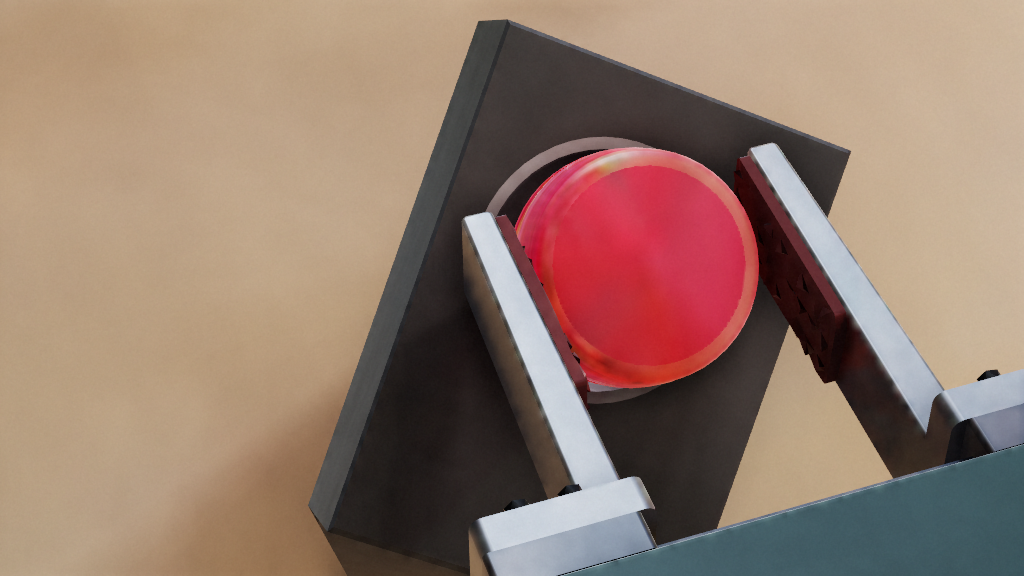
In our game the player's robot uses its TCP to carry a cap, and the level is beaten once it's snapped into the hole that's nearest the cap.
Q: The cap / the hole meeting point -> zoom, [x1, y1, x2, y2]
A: [380, 10, 890, 520]
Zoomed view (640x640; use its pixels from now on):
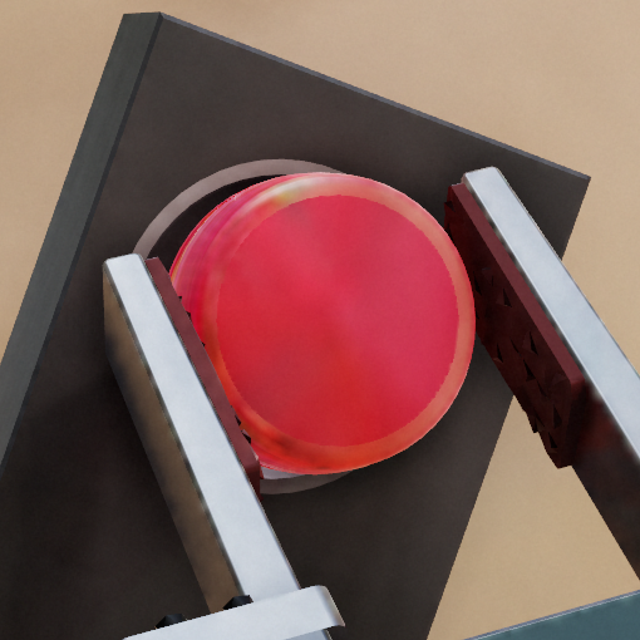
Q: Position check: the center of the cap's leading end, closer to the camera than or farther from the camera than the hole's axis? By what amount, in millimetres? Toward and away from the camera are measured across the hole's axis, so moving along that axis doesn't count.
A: Farther, 2.4 mm
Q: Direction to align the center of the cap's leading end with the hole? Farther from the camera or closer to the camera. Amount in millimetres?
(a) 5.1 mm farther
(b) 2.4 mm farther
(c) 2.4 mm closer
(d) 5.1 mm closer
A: c
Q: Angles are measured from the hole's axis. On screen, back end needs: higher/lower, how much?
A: Lower, 7°
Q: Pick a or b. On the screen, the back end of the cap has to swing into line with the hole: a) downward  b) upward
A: a
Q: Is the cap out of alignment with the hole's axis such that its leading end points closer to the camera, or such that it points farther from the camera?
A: Farther
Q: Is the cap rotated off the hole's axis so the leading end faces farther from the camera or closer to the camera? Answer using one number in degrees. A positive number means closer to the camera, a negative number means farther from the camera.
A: -4
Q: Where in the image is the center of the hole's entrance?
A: (277, 327)
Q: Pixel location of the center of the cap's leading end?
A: (304, 324)
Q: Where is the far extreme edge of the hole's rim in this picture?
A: (413, 374)
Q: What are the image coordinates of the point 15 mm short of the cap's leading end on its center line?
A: (334, 321)
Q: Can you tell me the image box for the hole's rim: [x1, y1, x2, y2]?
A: [128, 174, 422, 479]
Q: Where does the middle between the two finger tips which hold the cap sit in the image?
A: (302, 262)
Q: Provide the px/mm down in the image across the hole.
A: 7.2
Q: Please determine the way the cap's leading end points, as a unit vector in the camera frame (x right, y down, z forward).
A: [-0.21, 0.02, 0.98]
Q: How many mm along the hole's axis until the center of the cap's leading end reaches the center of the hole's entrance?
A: 3.6 mm
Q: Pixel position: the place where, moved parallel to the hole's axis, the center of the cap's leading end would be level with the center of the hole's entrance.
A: (296, 322)
